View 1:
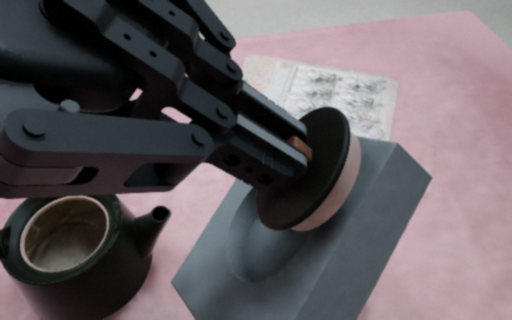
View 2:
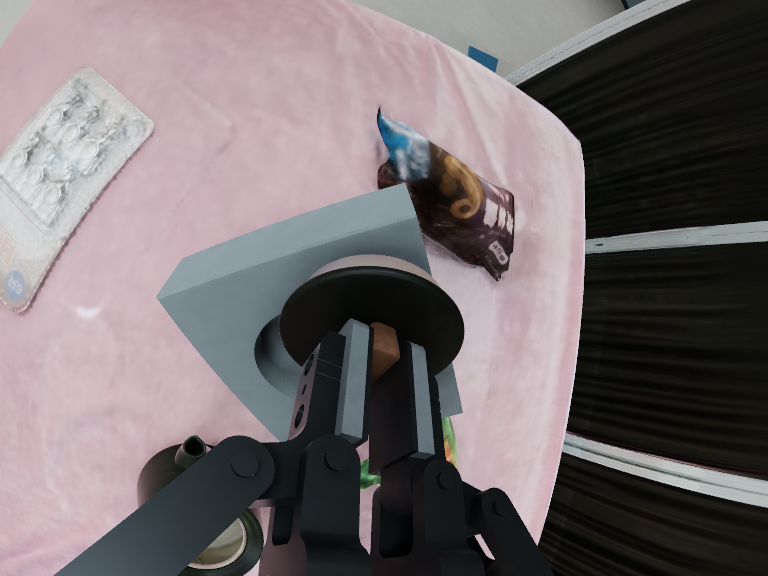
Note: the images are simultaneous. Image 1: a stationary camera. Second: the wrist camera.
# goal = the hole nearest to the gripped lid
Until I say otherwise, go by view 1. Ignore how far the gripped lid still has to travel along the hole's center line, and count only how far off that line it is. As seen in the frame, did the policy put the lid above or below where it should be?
Above
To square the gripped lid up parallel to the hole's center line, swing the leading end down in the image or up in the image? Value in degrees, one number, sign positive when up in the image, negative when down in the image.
-5.5
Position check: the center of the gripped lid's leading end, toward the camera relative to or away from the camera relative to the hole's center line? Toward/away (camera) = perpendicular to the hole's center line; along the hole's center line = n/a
toward
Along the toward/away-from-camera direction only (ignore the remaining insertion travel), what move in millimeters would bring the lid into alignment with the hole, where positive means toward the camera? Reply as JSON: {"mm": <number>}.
{"mm": -24.2}
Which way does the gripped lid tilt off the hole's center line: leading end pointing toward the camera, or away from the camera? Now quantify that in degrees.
5.7° toward
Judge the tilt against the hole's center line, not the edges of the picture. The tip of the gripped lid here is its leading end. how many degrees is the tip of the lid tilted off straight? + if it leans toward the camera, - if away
+5.7°
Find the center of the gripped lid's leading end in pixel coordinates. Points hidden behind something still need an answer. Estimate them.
x=319, y=179
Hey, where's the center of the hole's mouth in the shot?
x=268, y=219
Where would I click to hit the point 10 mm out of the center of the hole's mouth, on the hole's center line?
x=254, y=210
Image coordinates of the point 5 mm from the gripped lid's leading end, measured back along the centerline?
x=310, y=174
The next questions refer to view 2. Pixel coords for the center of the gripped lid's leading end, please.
x=372, y=312
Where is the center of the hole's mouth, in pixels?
x=329, y=363
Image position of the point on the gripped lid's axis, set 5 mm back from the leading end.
x=371, y=322
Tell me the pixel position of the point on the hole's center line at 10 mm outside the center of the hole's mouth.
x=328, y=381
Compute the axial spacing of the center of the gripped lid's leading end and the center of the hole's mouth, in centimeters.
0.70
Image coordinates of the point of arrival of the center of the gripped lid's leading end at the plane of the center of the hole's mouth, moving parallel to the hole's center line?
x=371, y=299
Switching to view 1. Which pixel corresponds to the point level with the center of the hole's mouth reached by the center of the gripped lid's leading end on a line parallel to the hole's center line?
x=328, y=186
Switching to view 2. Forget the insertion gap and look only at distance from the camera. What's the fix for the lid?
Move it away from the camera.
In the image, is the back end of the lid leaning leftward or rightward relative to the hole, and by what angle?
Leftward, 4.2°
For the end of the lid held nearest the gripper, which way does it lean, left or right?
left
